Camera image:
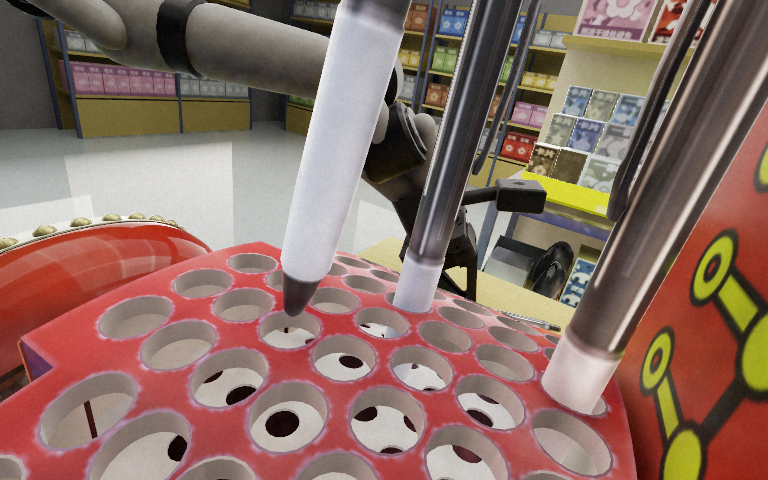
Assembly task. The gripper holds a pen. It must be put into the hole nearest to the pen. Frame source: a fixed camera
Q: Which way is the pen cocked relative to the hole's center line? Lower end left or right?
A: Left
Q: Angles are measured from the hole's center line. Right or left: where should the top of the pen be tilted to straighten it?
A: left
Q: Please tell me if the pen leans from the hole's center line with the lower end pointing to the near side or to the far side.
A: Far side
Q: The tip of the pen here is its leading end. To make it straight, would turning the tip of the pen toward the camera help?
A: Yes
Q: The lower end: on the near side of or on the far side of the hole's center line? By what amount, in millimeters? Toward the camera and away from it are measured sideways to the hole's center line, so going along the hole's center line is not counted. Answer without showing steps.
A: Near side, 0.2 mm
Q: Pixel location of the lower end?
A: [292, 313]
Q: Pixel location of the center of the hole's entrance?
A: [291, 329]
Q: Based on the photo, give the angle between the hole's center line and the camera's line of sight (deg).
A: 51°
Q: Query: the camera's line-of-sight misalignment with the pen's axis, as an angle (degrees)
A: 51°
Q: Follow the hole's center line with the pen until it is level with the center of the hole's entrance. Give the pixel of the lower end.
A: [291, 329]
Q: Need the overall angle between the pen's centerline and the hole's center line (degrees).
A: 9°
